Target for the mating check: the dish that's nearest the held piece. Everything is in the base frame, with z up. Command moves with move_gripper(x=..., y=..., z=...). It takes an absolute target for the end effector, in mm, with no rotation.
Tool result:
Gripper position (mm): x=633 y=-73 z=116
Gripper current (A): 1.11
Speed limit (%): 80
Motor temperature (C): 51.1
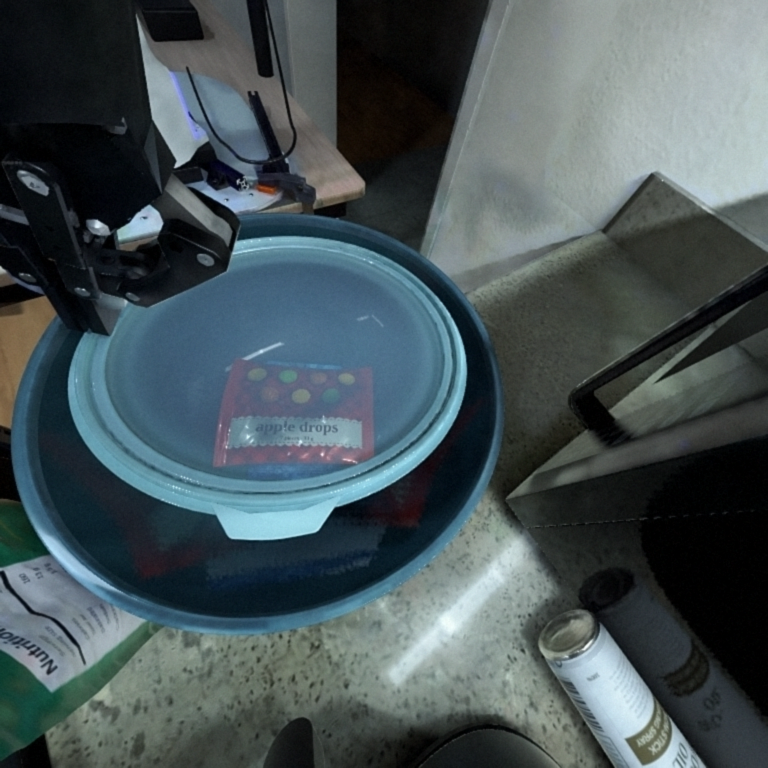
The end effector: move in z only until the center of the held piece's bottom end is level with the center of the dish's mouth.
move_gripper(x=633, y=-73, z=101)
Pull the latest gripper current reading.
1.11 A
